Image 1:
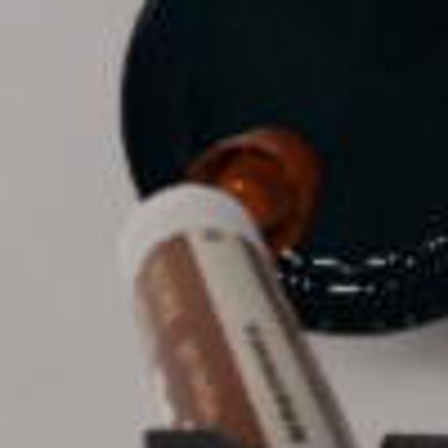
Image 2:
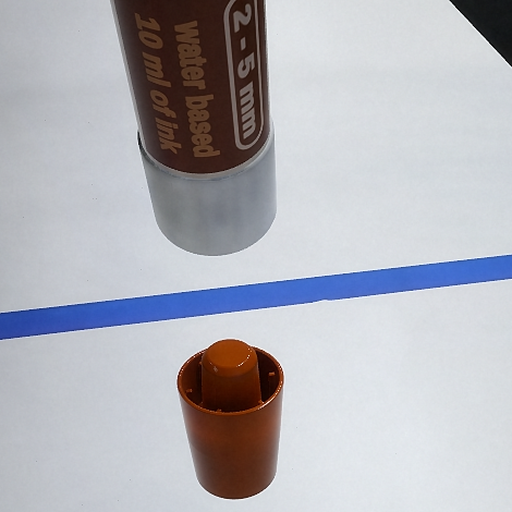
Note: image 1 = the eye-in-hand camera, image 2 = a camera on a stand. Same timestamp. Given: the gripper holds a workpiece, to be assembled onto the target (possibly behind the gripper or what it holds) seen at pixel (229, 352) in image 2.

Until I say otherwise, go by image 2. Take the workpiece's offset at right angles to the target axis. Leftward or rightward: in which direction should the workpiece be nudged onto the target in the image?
Rightward
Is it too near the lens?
No
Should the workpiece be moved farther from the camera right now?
No
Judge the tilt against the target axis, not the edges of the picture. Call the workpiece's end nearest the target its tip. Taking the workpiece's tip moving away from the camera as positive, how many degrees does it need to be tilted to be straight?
-19°
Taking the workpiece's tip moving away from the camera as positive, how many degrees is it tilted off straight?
19°
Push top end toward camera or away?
away
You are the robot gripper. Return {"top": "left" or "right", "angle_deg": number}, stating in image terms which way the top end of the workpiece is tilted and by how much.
{"top": "left", "angle_deg": 3}
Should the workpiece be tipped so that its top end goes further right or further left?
right
